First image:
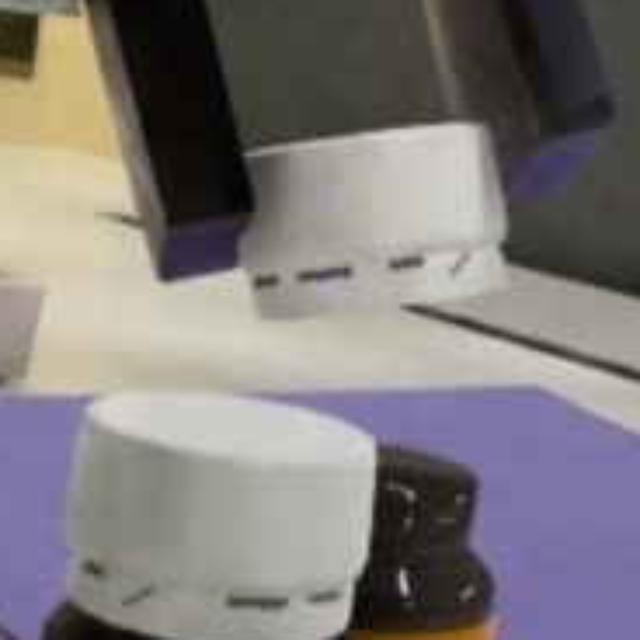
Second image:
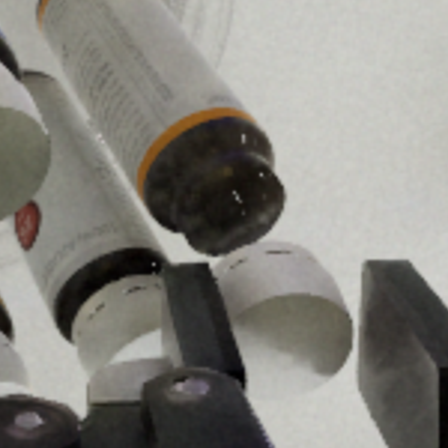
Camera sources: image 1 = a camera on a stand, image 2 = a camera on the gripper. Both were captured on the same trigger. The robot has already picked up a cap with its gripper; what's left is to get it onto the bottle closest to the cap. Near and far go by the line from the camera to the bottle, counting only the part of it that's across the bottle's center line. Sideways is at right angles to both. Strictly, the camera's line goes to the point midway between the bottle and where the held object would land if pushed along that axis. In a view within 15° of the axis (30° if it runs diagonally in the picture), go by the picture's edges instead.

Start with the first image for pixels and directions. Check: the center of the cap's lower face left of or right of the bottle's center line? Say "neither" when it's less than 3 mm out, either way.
neither
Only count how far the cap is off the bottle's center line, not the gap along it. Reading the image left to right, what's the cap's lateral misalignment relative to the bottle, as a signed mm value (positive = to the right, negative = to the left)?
-1.1 mm
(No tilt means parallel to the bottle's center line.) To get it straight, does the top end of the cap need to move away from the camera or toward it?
Toward
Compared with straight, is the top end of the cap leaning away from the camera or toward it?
Away
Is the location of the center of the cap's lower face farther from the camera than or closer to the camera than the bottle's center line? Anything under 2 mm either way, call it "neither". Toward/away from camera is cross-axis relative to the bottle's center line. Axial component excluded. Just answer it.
closer
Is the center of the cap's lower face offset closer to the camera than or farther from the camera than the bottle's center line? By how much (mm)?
closer, 4.0 mm
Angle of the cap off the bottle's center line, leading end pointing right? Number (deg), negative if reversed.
15
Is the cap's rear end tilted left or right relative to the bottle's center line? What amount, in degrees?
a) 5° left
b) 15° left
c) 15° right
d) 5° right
b
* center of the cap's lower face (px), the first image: (380, 304)
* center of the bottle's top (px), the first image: (372, 465)
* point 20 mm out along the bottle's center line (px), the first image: (404, 233)
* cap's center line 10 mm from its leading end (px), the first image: (364, 183)
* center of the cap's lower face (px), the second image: (262, 293)
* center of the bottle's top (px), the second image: (235, 215)
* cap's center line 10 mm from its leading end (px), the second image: (279, 334)
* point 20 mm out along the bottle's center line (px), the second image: (294, 298)
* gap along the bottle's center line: 14.4 mm
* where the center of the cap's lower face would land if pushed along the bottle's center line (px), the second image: (222, 234)
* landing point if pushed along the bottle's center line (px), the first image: (358, 473)
